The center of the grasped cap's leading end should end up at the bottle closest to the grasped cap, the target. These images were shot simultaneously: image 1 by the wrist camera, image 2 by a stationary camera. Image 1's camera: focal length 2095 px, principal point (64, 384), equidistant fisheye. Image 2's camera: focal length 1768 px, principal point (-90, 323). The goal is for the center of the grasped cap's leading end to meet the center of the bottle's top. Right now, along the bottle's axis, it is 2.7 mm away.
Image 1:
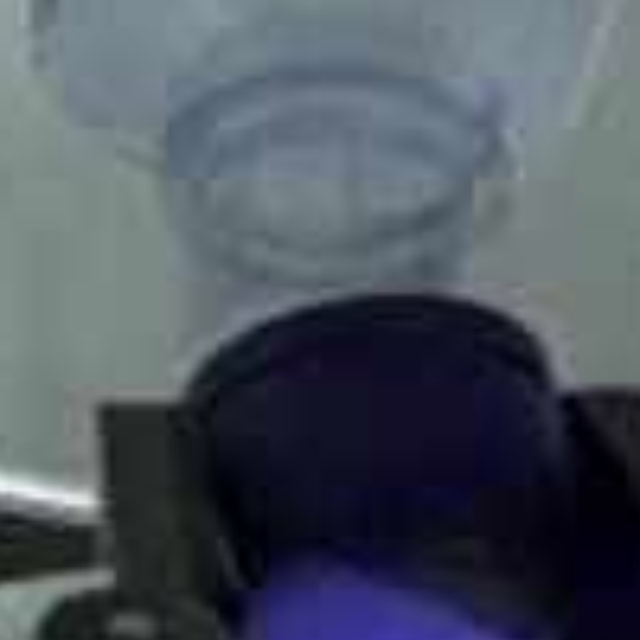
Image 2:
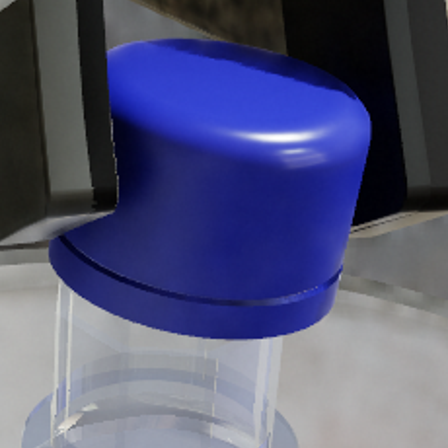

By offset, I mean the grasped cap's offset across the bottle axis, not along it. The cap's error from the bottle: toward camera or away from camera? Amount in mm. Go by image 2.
Away from camera, 1.5 mm.
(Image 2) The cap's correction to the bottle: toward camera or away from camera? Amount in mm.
Toward camera, 1.5 mm.
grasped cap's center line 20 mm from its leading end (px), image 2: (224, 98)
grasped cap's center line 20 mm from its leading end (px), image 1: (396, 618)
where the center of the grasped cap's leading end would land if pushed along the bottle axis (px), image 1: (365, 376)
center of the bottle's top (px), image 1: (334, 378)
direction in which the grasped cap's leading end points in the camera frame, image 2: [-0.10, 0.87, 0.48]
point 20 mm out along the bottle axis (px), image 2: (180, 129)
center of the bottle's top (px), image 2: (169, 295)
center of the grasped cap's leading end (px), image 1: (365, 403)
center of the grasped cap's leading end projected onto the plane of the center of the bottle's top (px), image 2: (189, 289)
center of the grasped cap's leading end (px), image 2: (190, 268)
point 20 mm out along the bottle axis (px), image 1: (332, 589)
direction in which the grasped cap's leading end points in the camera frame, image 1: [-0.05, -0.83, 0.55]
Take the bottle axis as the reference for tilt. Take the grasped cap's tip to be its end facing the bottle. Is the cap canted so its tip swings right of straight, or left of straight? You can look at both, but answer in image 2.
Left
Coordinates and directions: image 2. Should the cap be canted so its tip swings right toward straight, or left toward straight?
Right
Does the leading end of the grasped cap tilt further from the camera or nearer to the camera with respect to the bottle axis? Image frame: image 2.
nearer
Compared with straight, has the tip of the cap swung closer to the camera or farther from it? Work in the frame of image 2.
closer
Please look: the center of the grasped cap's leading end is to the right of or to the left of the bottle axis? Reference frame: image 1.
right
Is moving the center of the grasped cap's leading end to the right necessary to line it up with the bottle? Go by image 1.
no
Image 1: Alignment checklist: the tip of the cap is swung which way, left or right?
left
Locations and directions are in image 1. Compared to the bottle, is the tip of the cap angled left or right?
Left.
